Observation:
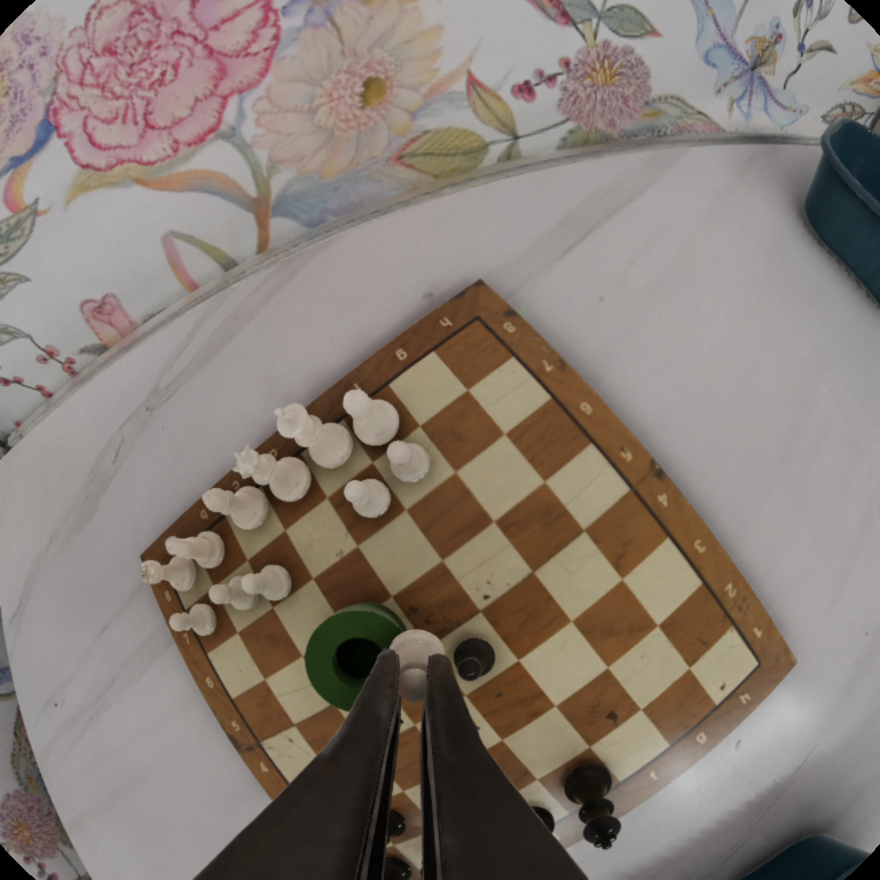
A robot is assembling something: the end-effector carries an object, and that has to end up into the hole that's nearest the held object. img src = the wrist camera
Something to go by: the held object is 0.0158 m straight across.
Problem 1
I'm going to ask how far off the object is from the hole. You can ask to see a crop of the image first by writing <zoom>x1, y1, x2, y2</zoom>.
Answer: <zoom>270, 540, 520, 790</zoom>
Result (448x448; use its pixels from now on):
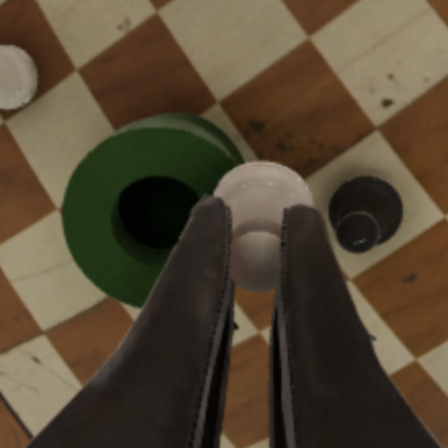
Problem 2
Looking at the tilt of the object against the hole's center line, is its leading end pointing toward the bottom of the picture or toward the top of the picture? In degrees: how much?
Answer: 13° up
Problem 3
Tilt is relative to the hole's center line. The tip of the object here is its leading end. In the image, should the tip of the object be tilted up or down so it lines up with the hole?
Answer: down
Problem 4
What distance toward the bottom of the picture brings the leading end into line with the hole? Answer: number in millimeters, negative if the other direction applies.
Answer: 5.3
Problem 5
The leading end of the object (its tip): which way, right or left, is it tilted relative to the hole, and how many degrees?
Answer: Right, 7°
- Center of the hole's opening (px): (159, 221)
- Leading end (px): (262, 205)
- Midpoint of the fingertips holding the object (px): (261, 226)
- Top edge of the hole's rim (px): (159, 175)
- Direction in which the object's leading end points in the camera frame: [-0.03, 0.11, 0.99]
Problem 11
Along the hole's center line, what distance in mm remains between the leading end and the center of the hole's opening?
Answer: Unclear when looking along the axis: roughly 9 to 23 mm. A look from the side would help.
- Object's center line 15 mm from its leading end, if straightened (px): (274, 223)
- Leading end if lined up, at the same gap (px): (157, 236)
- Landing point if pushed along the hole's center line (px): (255, 194)
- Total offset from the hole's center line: 17.2 mm
